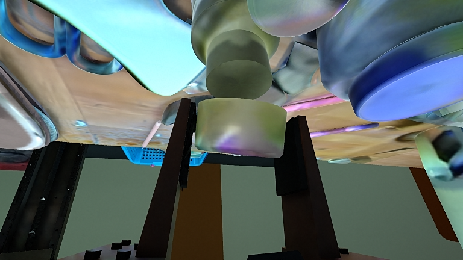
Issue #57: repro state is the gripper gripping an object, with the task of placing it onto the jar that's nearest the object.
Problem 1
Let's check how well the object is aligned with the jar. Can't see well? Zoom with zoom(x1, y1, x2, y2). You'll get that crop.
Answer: zoom(130, 0, 310, 180)
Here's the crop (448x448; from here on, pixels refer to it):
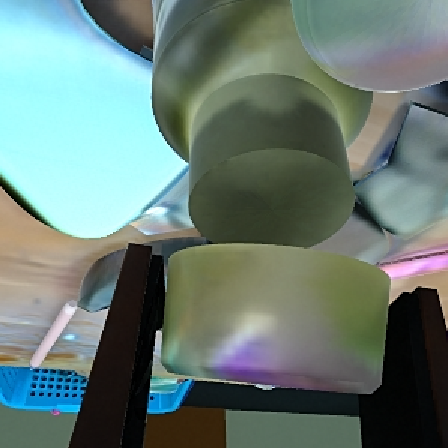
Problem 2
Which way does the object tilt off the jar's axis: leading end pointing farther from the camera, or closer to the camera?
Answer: closer
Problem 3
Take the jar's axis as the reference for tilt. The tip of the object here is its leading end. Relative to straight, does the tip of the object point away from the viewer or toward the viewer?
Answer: toward
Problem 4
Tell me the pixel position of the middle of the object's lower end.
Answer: (278, 276)
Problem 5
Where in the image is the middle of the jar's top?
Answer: (272, 210)
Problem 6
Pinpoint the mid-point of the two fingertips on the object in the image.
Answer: (274, 303)
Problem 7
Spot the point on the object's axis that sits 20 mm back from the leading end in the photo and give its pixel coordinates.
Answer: (268, 368)
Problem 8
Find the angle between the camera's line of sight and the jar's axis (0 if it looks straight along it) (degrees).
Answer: 52°
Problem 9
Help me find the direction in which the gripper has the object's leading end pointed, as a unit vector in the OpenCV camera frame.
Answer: [0.10, -0.99, 0.10]
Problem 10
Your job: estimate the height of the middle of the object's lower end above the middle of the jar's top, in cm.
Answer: 1.77 cm
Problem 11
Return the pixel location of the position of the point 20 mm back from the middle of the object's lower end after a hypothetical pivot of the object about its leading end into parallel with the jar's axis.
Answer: (286, 363)
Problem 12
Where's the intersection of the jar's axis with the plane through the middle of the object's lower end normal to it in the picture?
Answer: (279, 276)
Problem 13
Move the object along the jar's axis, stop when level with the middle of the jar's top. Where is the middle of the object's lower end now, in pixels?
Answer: (271, 210)
